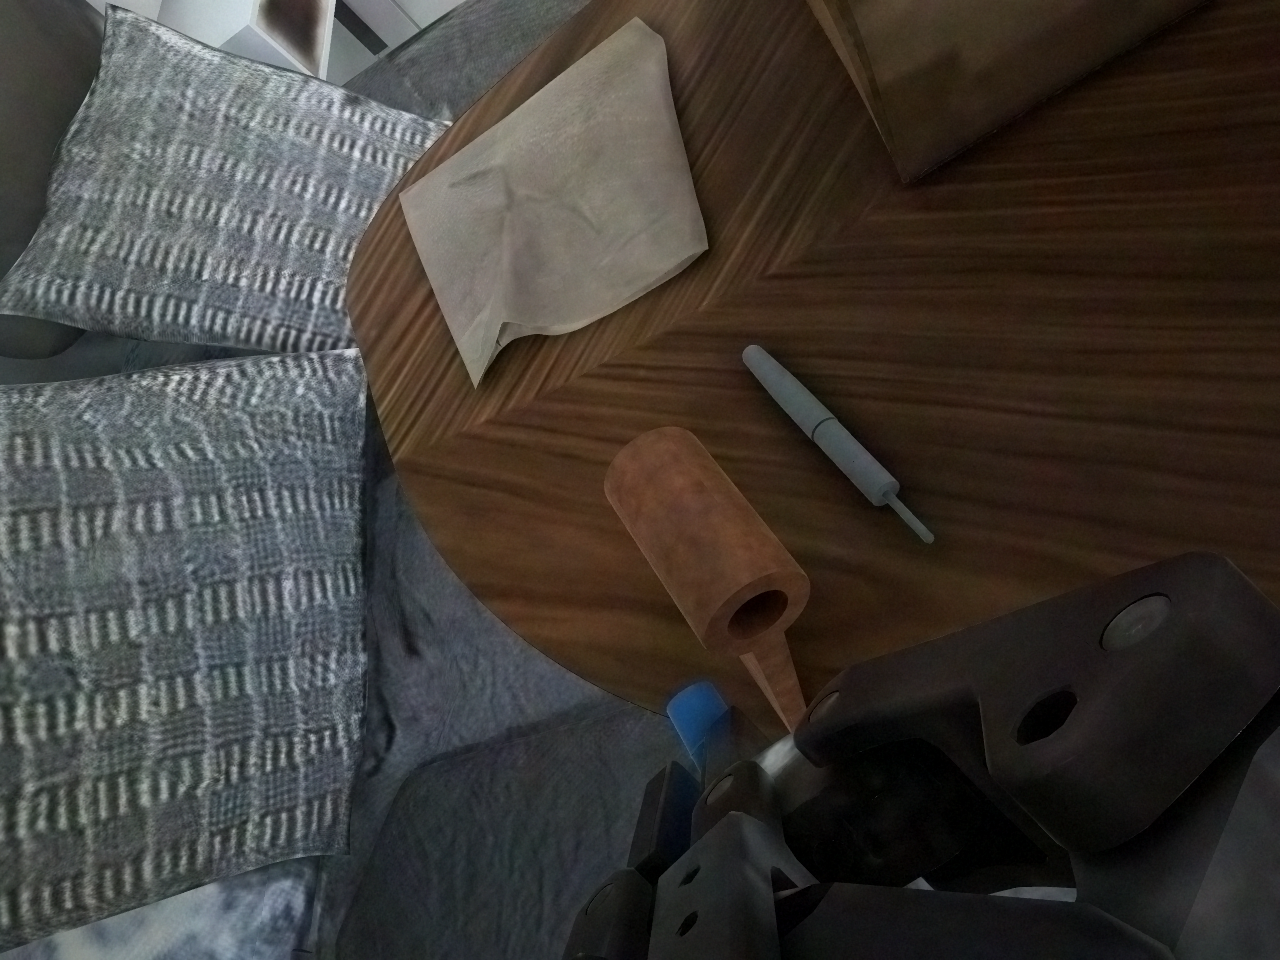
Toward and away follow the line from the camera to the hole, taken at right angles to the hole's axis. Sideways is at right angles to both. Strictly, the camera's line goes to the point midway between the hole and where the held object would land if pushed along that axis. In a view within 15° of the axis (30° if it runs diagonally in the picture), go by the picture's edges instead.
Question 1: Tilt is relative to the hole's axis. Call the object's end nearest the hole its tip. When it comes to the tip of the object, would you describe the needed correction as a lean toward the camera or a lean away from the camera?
Away

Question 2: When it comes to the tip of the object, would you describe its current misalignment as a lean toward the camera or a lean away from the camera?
Toward

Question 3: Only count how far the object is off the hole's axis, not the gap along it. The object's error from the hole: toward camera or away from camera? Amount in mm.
Away from camera, 8.1 mm.

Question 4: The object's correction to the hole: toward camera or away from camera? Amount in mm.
Toward camera, 8.1 mm.

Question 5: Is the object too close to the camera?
No.

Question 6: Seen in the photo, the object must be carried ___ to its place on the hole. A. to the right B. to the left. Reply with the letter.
A

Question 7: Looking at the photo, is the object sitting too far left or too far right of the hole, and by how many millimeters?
Too far left, 19.7 mm
